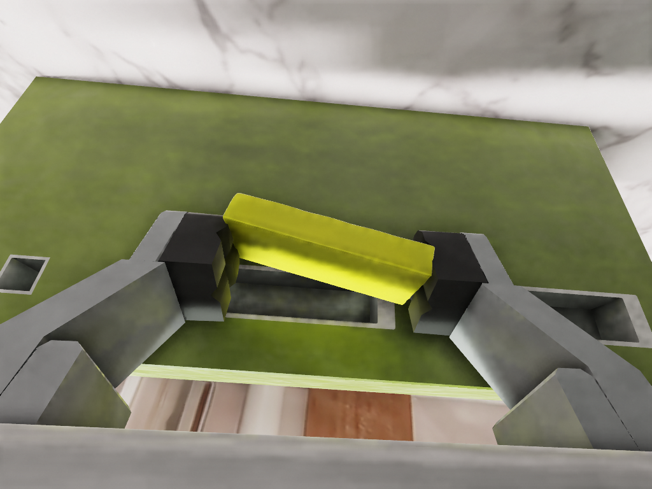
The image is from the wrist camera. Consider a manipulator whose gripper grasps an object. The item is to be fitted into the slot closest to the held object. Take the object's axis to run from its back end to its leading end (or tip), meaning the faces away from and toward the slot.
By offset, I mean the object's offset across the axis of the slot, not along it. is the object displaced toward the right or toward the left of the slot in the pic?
toward the right

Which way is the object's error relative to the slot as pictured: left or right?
Right

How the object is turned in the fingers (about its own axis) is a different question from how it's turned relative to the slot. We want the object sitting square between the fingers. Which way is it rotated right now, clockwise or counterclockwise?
Right now it's rotated clockwise, by 13°.

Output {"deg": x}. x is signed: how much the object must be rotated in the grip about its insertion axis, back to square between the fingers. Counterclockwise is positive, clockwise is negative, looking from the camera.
{"deg": 13}

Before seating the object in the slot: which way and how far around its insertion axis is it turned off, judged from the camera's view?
clockwise 12°

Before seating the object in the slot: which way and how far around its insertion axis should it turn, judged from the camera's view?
counterclockwise 12°

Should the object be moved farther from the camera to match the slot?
No
